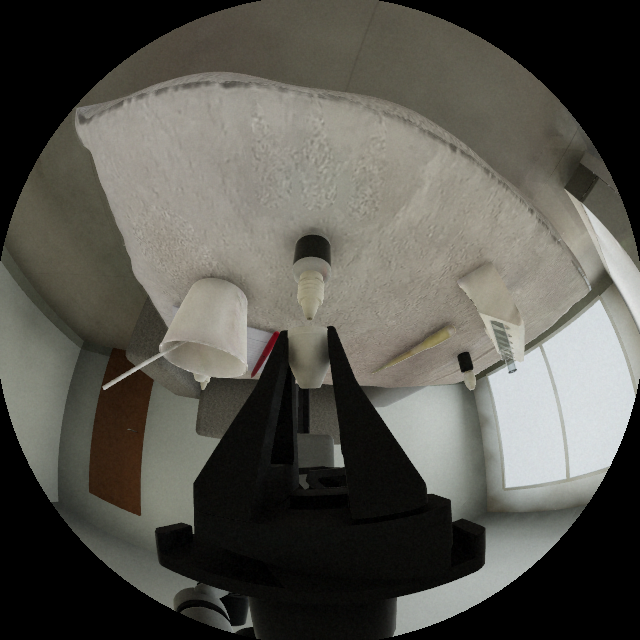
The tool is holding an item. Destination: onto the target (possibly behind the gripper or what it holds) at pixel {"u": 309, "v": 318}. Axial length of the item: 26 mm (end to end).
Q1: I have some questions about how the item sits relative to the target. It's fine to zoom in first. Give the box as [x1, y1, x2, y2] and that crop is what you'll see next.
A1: [270, 290, 390, 410]
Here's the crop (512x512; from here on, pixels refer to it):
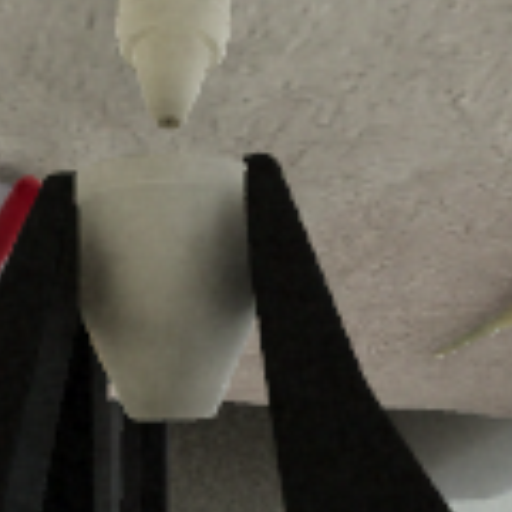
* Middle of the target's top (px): [169, 122]
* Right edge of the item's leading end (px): [255, 175]
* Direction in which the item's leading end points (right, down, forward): [-0.04, -0.95, 0.31]
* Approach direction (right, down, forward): [-0.02, -0.84, 0.54]
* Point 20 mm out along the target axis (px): [168, 288]

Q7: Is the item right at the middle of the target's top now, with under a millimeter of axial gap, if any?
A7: No
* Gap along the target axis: 7.1 mm
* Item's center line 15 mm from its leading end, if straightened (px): [164, 307]
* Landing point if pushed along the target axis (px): [165, 122]

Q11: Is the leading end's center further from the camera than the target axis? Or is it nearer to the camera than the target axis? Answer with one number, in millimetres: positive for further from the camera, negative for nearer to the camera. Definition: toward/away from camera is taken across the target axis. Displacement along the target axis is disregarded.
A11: -0.2

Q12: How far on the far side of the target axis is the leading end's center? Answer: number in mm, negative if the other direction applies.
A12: -0.2

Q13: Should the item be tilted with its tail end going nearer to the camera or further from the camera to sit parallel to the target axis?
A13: Nearer
